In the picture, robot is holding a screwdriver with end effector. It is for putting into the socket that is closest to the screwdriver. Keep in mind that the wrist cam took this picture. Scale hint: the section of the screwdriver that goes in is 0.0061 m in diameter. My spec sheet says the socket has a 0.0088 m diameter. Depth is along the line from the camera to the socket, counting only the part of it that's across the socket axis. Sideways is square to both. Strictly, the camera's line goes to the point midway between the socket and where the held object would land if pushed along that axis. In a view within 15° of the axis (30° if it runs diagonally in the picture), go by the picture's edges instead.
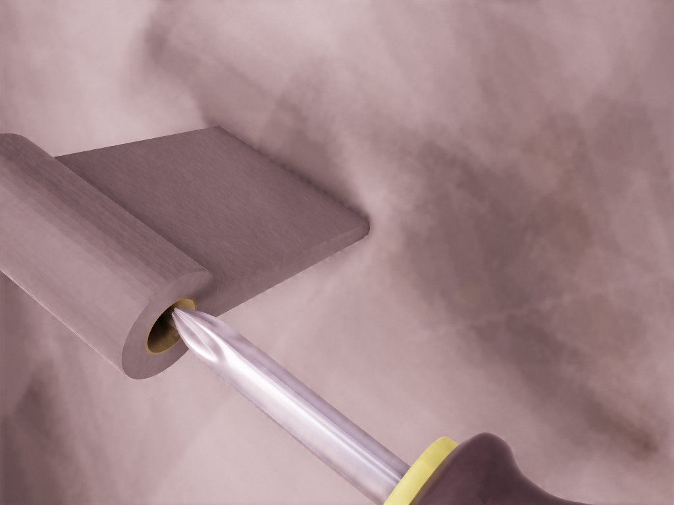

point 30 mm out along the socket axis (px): [340, 458]
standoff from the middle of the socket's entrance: 0.2 mm
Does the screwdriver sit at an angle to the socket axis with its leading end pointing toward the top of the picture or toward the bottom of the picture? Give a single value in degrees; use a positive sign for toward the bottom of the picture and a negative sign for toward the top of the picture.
-1.1
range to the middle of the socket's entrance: 11.5 cm
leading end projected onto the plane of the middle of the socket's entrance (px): [174, 310]
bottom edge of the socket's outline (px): [151, 351]
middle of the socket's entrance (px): [171, 325]
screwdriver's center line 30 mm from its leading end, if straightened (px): [347, 443]
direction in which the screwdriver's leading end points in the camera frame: [-0.76, -0.53, 0.37]
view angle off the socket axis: 62.2 deg
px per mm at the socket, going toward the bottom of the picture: 7.4
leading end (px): [175, 310]
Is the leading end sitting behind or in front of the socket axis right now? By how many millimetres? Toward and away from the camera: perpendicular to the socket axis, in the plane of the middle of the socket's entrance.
in front, 2.3 mm
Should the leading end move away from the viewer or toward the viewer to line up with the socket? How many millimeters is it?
away, 2.3 mm
